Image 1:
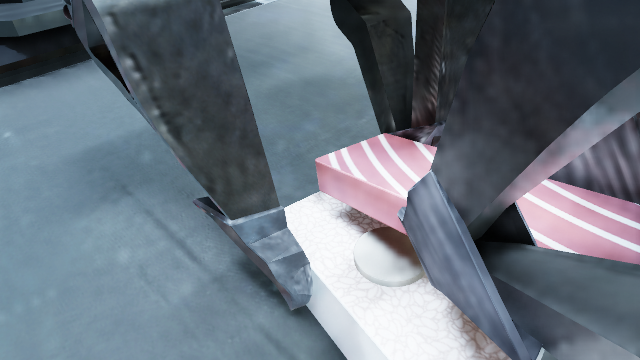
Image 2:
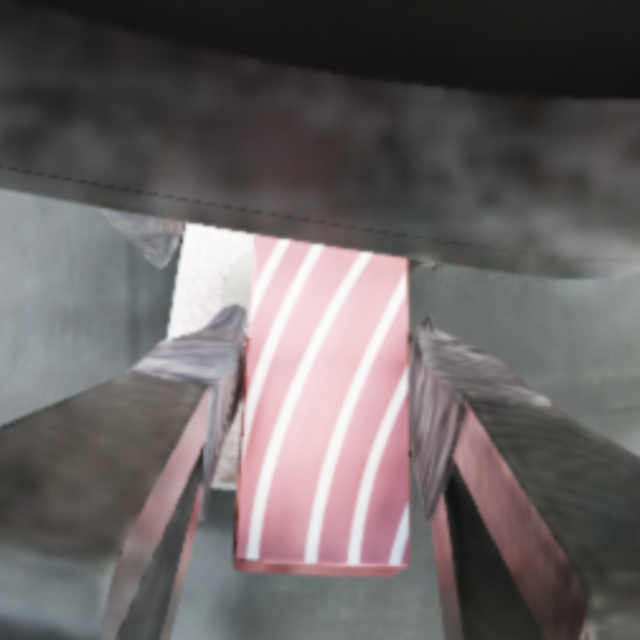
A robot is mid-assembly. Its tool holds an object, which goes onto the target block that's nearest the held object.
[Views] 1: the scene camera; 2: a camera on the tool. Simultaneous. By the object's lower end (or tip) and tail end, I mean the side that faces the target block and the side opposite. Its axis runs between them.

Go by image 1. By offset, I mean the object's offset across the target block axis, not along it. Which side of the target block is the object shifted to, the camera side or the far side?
The camera side, 1.2 mm.
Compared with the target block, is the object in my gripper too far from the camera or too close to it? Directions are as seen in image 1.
It's too close to the camera.
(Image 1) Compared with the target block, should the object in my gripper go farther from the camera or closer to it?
It should go farther from the camera.
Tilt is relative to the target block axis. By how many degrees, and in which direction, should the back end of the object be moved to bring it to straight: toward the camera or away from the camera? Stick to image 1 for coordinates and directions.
10.6°, toward the camera
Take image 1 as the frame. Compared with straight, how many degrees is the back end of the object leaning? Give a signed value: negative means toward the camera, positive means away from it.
+10.6°
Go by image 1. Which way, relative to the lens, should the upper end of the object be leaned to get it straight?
Toward the lens
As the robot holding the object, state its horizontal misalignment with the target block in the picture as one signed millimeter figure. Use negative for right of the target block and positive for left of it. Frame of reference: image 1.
-14.8 mm
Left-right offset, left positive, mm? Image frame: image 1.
-14.8 mm
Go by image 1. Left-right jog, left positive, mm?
14.8 mm
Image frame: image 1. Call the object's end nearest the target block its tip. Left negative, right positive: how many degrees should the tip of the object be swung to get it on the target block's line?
-7.0°
